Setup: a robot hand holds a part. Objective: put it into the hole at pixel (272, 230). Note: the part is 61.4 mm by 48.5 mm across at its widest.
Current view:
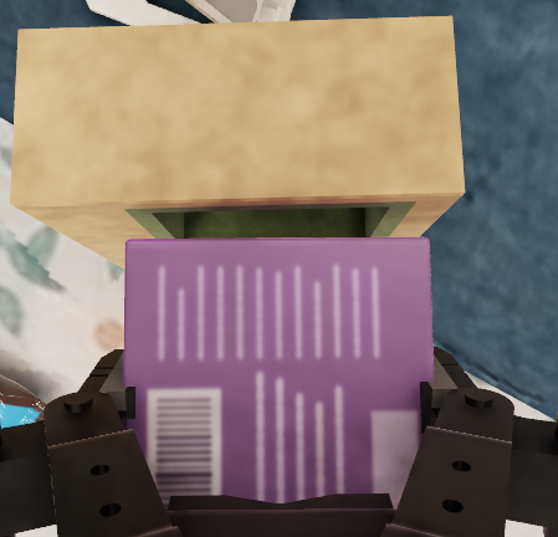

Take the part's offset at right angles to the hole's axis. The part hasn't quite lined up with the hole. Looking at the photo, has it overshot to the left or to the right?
It has overshot to the right.
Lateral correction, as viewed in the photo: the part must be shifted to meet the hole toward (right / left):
Left
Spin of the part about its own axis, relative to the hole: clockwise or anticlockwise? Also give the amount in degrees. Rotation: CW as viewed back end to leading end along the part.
clockwise, 2°
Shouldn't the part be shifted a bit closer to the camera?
No
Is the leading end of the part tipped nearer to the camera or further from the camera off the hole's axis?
nearer
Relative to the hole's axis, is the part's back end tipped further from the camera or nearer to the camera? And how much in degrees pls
further, 4°
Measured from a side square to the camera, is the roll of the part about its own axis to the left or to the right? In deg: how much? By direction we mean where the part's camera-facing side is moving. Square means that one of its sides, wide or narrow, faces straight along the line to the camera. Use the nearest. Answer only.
right, 1°
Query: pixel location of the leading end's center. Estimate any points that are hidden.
(275, 251)
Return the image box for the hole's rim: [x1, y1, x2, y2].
[151, 206, 390, 248]
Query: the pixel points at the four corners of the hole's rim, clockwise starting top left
(151, 212), (390, 206), (366, 243), (183, 248)
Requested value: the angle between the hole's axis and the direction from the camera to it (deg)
77°
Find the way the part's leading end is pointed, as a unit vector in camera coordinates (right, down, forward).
[-0.01, -1.00, 0.09]
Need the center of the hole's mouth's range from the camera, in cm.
18.1 cm
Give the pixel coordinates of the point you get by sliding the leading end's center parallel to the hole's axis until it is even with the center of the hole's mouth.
(274, 199)
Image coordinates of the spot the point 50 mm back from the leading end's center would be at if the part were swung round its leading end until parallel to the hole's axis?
(280, 467)
